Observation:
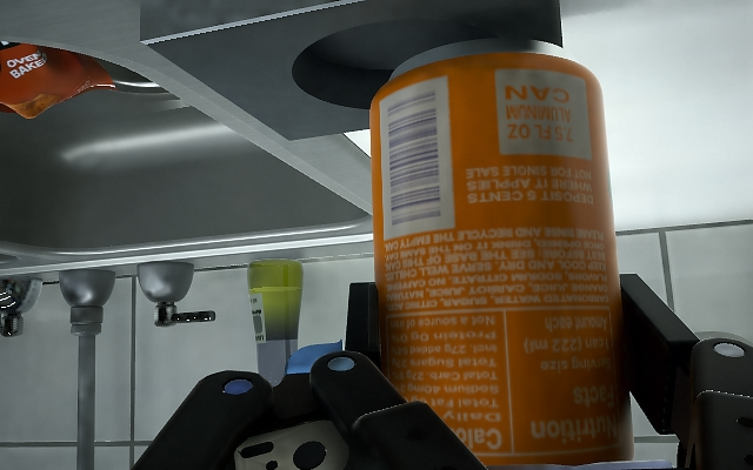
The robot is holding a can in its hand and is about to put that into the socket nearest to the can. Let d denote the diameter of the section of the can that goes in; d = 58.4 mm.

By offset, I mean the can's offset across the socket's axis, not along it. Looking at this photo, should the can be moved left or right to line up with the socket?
It should be moved left.

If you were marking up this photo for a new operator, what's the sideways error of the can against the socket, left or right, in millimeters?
Right, 21 mm

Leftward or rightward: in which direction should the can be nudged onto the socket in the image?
Leftward

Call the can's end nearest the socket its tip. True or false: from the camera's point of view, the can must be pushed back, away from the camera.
True

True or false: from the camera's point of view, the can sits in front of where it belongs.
True

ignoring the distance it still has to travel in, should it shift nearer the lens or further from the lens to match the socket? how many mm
further from the lens, 5 mm
